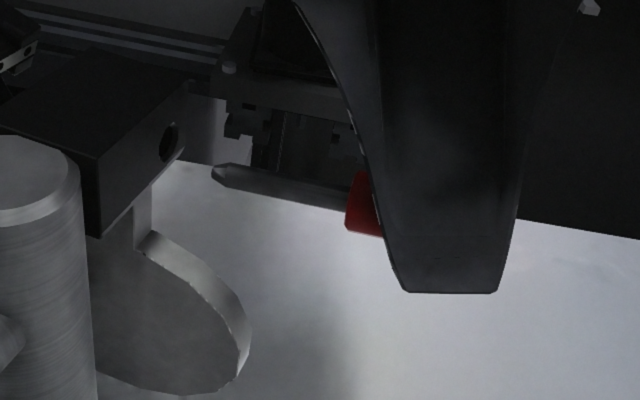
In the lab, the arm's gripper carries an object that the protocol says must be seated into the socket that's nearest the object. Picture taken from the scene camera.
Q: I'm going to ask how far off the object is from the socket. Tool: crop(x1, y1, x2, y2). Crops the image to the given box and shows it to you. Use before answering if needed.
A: crop(120, 60, 350, 290)
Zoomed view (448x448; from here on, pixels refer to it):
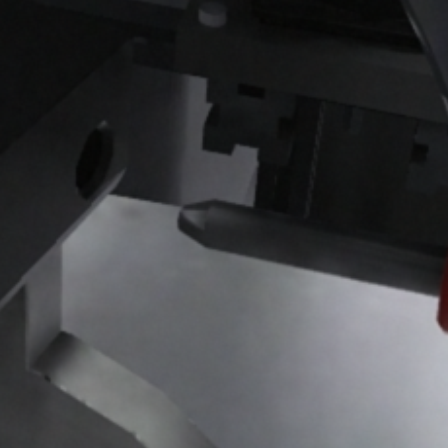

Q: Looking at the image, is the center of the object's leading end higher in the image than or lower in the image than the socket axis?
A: lower

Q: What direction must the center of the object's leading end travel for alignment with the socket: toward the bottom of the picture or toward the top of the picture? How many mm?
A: 3 mm up

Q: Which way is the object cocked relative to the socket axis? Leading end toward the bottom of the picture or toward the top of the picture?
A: down

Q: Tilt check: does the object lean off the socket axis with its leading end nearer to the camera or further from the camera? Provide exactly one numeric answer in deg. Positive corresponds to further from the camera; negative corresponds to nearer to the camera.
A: -1

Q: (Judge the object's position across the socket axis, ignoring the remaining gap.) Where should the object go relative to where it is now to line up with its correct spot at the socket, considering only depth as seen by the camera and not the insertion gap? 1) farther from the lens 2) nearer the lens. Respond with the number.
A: 2

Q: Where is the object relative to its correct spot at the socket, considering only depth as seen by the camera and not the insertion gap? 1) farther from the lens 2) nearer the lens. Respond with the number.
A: 1
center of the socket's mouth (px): [92, 160]
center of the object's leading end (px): [180, 218]
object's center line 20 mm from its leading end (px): [336, 250]
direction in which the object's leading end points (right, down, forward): [-0.97, -0.20, 0.13]
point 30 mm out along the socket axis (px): [328, 239]
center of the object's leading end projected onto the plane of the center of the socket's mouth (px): [111, 194]
